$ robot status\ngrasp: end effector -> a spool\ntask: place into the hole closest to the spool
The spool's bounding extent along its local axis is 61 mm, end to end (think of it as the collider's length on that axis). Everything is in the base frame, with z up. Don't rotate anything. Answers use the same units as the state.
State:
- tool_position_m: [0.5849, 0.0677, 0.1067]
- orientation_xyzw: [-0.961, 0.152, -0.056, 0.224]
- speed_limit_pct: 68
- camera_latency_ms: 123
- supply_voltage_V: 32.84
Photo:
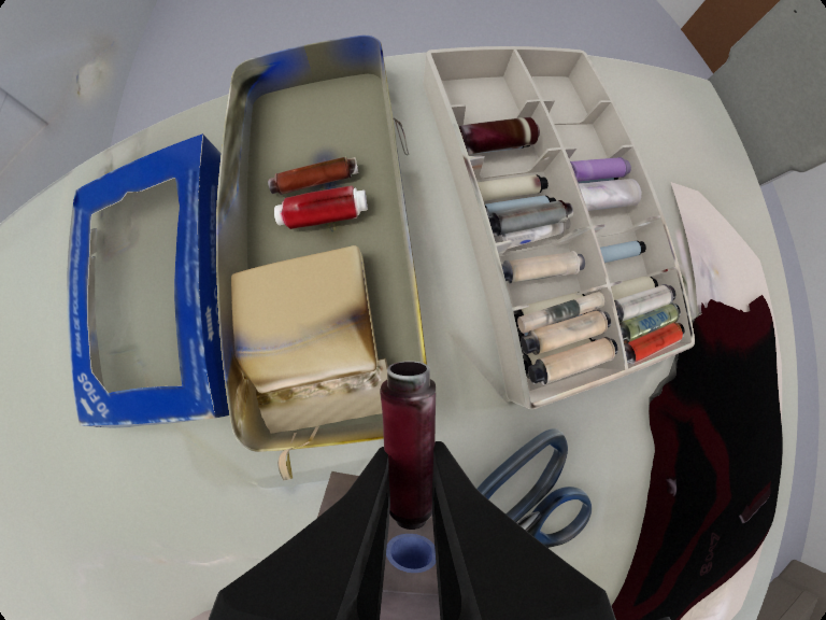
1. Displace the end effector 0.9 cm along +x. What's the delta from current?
[0.0090, 0.0000, 0.0000]
